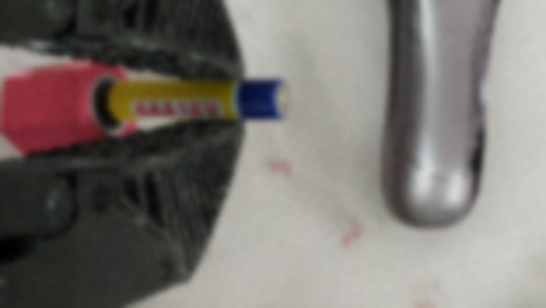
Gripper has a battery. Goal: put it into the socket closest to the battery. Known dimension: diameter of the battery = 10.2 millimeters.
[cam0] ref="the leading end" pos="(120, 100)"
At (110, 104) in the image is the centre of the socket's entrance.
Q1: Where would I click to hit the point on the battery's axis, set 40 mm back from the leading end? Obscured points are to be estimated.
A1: (269, 99)
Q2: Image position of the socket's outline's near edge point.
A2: (93, 106)
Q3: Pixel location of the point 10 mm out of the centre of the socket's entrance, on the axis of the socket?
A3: (146, 99)
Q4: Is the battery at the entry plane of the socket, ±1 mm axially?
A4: No
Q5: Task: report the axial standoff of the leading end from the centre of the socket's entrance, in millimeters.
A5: 4 mm
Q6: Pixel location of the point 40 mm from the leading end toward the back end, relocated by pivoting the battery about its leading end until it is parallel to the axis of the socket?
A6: (269, 80)
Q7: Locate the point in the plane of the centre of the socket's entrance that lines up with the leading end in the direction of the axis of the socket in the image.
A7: (105, 102)
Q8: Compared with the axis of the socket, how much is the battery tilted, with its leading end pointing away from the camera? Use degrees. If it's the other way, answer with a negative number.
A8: 2
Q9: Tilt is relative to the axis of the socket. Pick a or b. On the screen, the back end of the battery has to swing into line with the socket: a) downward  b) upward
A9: b
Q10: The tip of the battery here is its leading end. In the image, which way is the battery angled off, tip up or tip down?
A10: Tip up
